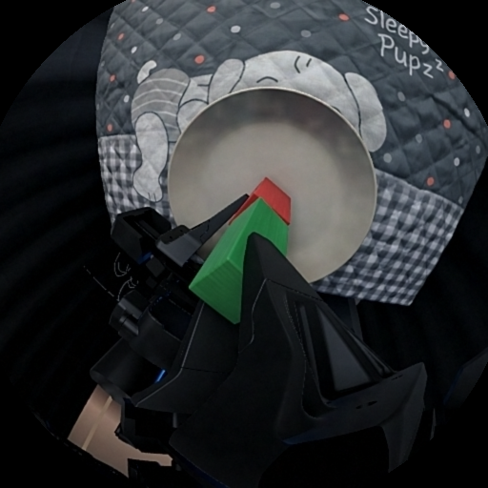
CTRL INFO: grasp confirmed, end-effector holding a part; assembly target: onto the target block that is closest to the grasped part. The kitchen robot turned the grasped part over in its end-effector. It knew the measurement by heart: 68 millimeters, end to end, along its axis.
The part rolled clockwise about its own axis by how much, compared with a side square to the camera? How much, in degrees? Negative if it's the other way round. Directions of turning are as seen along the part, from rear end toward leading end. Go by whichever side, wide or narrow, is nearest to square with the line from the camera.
27.8
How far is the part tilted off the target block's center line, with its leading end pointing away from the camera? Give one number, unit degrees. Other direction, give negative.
0.3
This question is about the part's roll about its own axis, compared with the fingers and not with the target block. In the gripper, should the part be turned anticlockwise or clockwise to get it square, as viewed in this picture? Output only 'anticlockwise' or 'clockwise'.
anticlockwise
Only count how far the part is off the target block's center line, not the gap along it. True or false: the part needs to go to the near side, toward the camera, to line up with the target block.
False
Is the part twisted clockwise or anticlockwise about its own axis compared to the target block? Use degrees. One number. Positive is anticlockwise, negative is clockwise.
-7.1
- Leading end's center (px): (260, 223)
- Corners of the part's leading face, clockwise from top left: (232, 220), (260, 196), (289, 226), (259, 247)
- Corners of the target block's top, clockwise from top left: (253, 192), (290, 223), (260, 251), (227, 224)
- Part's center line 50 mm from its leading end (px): (242, 269)
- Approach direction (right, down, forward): [0.24, -0.52, 0.82]
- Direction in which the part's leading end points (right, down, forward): [0.24, -0.52, 0.82]
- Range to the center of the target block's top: 13.0 cm
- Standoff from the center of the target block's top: 1 mm
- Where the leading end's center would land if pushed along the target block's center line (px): (260, 222)
